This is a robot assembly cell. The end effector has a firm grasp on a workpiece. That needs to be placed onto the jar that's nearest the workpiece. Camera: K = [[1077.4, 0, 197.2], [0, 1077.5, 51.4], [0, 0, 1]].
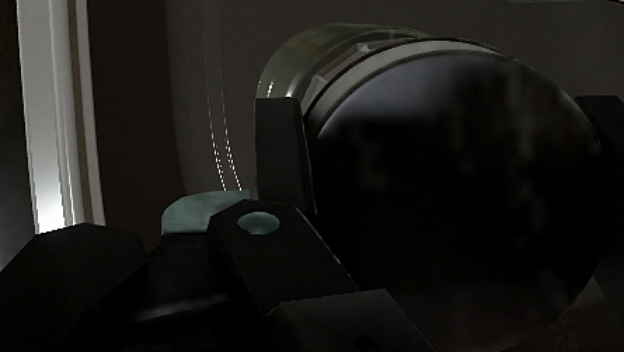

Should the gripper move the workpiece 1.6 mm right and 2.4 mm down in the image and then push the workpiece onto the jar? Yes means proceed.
No. That move goes the wrong way. Swing the workpiece's rear end 3° right and 4° up in the image, pivoting on its leading end. Shift the workpiece 1.6 mm right and 2.4 mm up in the image. Then push it straight on.
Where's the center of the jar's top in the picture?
(404, 144)
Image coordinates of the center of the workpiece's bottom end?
(434, 184)
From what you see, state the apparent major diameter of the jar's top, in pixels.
212 px
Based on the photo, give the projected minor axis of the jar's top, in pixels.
206 px
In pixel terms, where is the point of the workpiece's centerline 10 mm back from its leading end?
(447, 199)
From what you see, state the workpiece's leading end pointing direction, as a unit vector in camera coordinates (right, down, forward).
[0.03, -0.10, 0.99]
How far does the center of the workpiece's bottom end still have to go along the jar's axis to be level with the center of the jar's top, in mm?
Can't tell exactly from nearly end-on: roughly 25 to 45 mm. A look from the side would help.
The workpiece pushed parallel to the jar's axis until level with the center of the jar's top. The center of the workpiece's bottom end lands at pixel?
(395, 158)
